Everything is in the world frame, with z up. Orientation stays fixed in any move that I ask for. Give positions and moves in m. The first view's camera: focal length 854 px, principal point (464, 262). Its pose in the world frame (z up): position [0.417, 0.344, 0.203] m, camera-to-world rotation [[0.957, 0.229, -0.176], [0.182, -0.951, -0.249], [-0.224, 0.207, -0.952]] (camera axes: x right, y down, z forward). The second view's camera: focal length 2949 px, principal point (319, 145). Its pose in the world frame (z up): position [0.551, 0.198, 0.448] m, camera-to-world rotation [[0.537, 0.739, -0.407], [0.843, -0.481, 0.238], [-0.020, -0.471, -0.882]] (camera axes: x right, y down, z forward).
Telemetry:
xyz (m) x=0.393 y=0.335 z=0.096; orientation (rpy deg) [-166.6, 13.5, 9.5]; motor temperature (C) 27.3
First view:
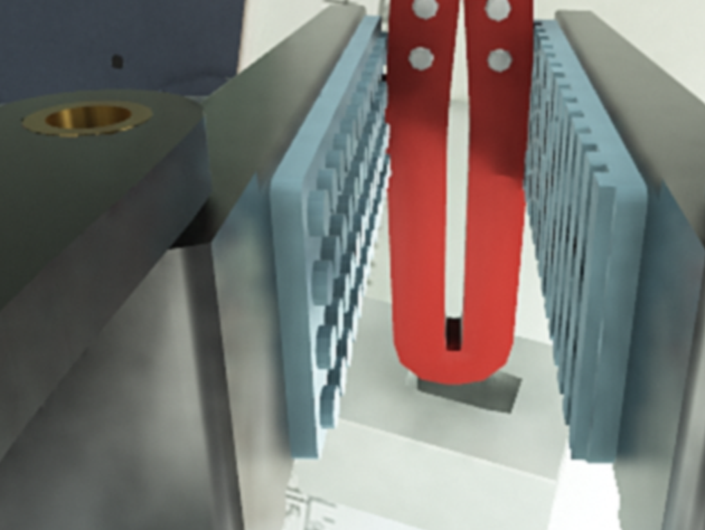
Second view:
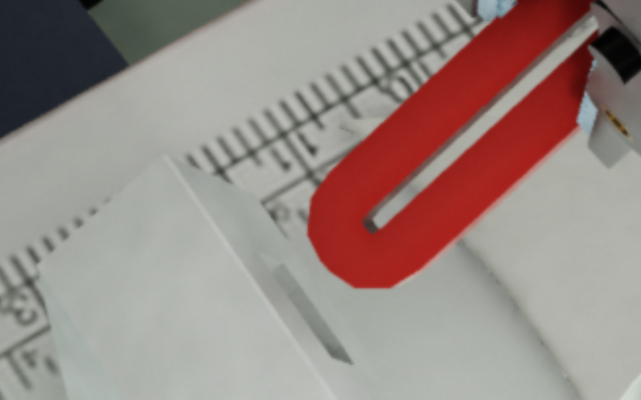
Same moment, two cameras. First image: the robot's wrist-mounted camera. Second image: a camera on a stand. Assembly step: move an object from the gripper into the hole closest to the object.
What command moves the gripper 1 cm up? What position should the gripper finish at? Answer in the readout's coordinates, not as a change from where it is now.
x=0.393 y=0.335 z=0.106
